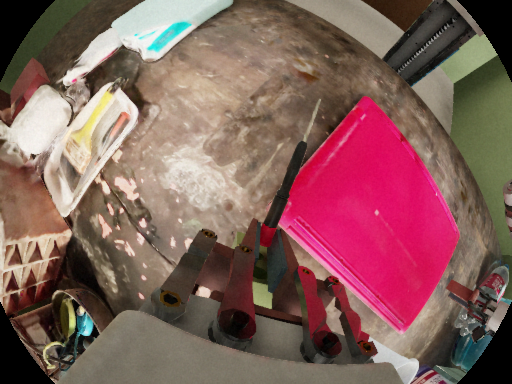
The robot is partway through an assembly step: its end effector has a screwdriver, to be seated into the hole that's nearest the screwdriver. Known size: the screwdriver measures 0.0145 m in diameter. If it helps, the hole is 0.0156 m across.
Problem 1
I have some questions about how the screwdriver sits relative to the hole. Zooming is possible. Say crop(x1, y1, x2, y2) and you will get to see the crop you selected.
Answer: crop(220, 180, 320, 280)
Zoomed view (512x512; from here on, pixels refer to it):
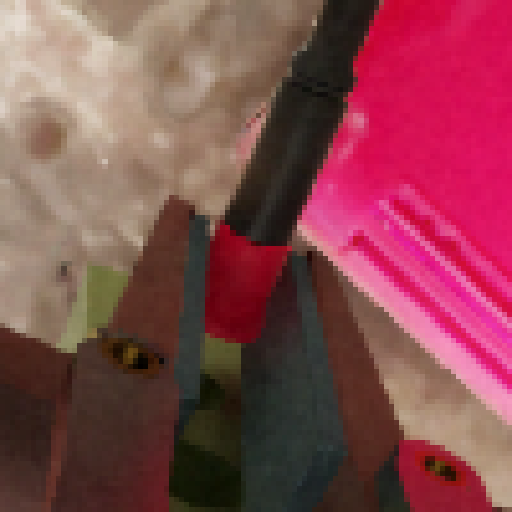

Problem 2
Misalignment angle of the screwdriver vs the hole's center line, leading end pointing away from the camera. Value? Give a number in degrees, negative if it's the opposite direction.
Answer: -1

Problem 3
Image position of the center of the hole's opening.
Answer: [179, 382]

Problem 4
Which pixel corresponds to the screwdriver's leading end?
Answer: [216, 321]

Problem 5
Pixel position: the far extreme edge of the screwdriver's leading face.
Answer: [222, 306]

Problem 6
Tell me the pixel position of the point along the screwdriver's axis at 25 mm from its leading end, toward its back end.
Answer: [279, 176]

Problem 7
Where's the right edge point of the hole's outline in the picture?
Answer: [226, 401]

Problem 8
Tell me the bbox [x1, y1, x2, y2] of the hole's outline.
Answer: [132, 356, 226, 410]

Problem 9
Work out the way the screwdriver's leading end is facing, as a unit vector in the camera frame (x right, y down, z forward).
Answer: [-0.37, 0.92, 0.12]

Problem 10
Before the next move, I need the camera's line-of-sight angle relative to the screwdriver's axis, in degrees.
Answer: 70

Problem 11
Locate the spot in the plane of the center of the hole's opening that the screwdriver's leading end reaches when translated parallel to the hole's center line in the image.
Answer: [192, 378]

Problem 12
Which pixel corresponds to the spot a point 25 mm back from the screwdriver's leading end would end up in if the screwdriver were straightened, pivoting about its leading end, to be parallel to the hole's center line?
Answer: [275, 175]
